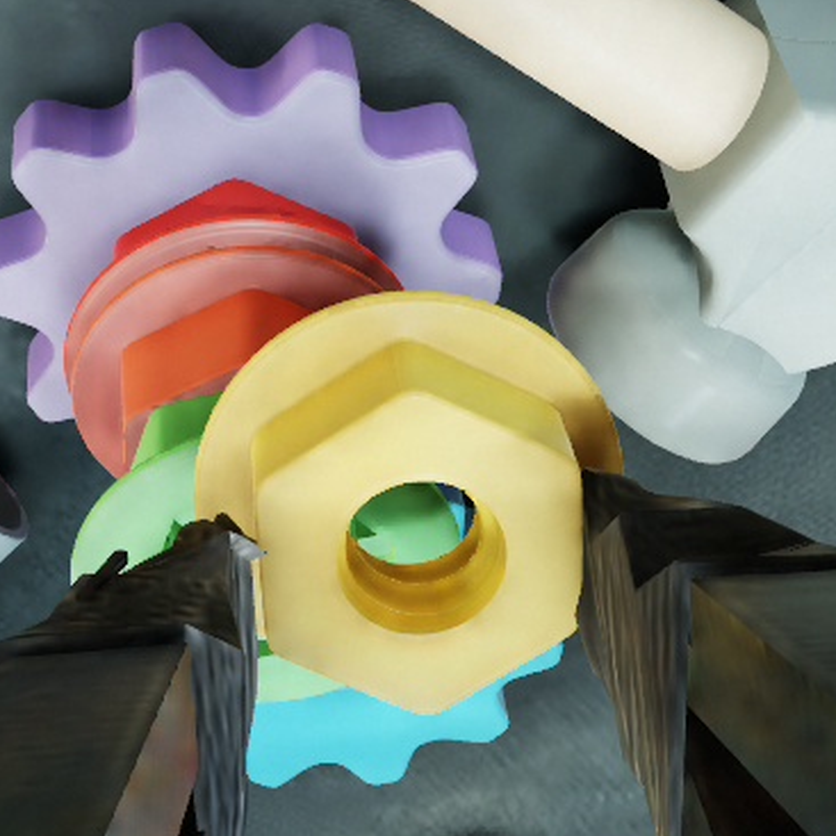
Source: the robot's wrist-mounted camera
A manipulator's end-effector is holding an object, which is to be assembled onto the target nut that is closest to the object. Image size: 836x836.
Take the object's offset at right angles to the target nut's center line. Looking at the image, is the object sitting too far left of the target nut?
No
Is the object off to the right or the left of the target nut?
It's off to the right.
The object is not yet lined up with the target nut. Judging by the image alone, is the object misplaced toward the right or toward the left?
Toward the right
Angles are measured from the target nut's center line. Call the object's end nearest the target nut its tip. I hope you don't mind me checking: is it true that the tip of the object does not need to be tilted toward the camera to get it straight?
No
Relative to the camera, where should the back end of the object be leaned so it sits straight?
Away from the camera
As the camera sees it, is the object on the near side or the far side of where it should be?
the near side
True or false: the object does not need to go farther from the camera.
False
